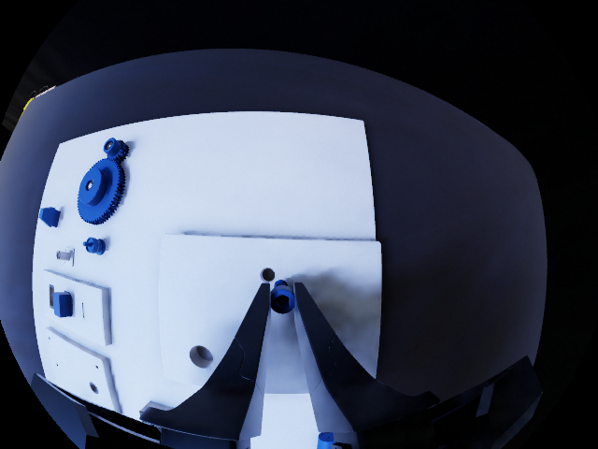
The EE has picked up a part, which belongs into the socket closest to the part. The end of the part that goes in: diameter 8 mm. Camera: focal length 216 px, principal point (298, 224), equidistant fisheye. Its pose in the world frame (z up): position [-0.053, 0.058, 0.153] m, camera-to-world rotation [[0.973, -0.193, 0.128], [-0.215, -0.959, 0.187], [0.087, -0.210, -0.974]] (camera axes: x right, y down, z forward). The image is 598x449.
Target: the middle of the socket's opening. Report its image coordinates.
(267, 275)
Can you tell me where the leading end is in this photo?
(280, 285)
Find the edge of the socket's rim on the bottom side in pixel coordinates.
(267, 282)
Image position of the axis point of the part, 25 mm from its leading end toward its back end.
(282, 299)
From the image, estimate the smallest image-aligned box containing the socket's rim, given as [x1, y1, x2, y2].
[260, 267, 274, 282]
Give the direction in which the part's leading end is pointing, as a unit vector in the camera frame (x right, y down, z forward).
[-0.11, 0.01, 0.99]
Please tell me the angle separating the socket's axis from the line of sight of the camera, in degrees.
4 degrees
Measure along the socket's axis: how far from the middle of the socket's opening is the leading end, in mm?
Unclear from nearly end-on: about 0 to 10 mm. A side view would settle it.
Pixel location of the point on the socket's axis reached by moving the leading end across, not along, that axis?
(267, 275)
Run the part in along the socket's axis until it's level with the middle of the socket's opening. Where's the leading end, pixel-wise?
(280, 285)
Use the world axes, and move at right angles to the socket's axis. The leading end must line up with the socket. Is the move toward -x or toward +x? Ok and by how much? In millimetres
-x, 7 mm
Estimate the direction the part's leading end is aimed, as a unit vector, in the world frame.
[0.02, 0.20, -0.98]
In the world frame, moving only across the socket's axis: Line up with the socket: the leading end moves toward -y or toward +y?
+y
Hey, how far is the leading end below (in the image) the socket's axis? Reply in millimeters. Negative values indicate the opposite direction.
6
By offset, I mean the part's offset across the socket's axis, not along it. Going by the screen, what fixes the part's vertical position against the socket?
Bring it higher
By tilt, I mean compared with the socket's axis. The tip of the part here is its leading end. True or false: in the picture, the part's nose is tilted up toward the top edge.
True
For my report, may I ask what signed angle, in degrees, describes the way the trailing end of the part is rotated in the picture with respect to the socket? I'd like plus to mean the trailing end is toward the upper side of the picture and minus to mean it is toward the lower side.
-12°
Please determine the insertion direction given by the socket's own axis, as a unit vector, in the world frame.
[0.00, 0.00, -1.00]
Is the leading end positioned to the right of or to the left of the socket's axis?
Right
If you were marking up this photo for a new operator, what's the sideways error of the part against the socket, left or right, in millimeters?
Right, 8 mm
